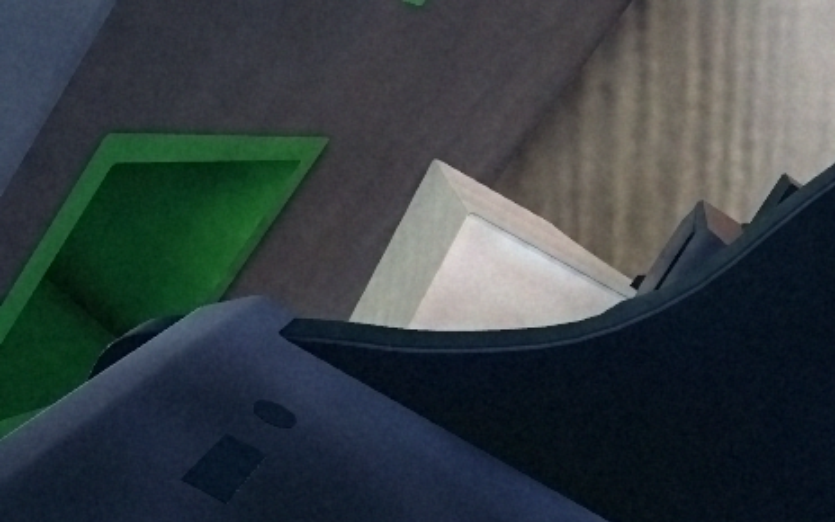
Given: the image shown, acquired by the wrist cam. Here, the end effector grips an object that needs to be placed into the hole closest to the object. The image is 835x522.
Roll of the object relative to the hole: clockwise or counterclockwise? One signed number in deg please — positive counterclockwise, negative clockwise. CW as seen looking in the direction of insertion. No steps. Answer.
-9

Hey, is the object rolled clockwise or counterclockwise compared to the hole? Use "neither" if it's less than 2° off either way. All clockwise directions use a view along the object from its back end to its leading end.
Clockwise

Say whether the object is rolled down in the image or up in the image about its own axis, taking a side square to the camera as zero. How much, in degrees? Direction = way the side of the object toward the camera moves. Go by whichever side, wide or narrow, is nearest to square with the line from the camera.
13° down

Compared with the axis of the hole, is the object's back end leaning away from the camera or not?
Yes

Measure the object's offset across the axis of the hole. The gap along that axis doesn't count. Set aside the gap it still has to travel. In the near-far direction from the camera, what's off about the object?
It's too near the camera.

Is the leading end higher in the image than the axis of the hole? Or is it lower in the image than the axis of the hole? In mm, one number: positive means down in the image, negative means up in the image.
-13.2

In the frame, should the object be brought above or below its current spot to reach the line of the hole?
Below
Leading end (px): [378, 315]
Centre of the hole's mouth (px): [138, 286]
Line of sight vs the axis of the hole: 67°
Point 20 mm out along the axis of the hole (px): [292, 418]
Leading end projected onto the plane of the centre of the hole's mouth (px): [223, 180]
